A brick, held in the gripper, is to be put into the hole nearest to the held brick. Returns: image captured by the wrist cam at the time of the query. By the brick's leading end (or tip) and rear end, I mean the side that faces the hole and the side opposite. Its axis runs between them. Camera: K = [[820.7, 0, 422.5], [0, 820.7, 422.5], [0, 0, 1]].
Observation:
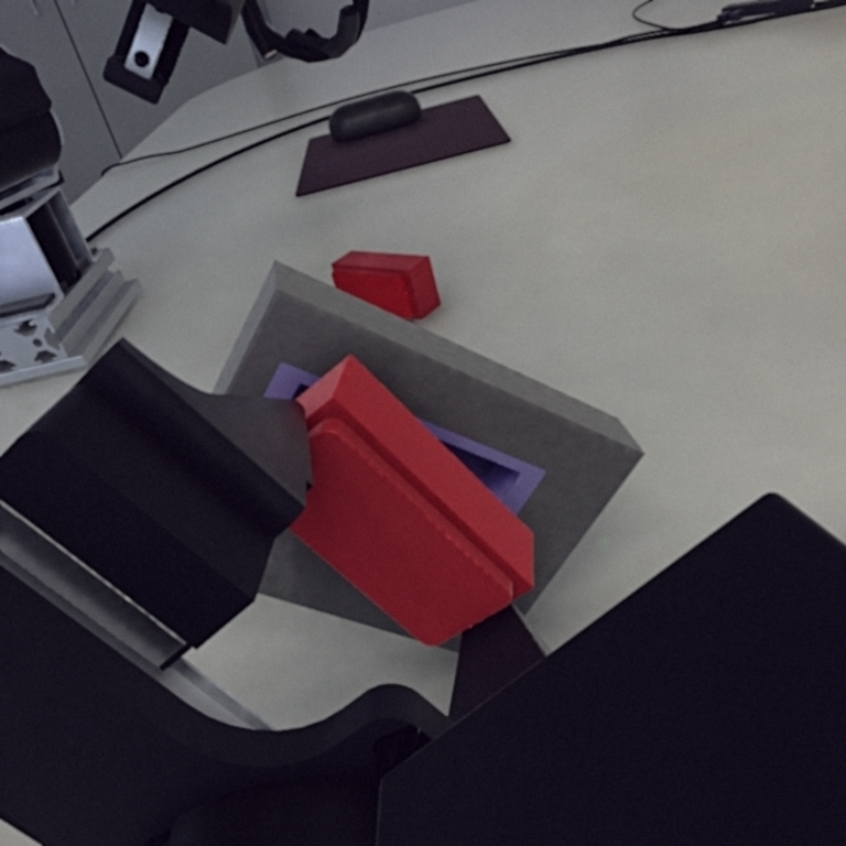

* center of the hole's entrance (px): (386, 480)
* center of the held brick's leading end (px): (398, 482)
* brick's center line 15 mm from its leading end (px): (389, 521)
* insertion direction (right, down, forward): [-0.17, -0.49, 0.86]
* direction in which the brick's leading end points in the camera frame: [0.11, -0.52, 0.85]
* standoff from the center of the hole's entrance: 14 mm
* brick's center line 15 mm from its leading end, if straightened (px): (408, 519)
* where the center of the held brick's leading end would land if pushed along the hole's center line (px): (390, 452)
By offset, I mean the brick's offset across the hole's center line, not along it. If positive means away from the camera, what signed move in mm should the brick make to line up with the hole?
+8 mm
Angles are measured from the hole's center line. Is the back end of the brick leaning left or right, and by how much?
Left, 16°
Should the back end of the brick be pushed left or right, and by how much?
Right, 16°
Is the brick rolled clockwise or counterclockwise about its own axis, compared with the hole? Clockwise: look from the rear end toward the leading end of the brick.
clockwise
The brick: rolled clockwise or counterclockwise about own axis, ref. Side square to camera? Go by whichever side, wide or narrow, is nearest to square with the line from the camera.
clockwise
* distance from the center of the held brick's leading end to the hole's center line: 8 mm
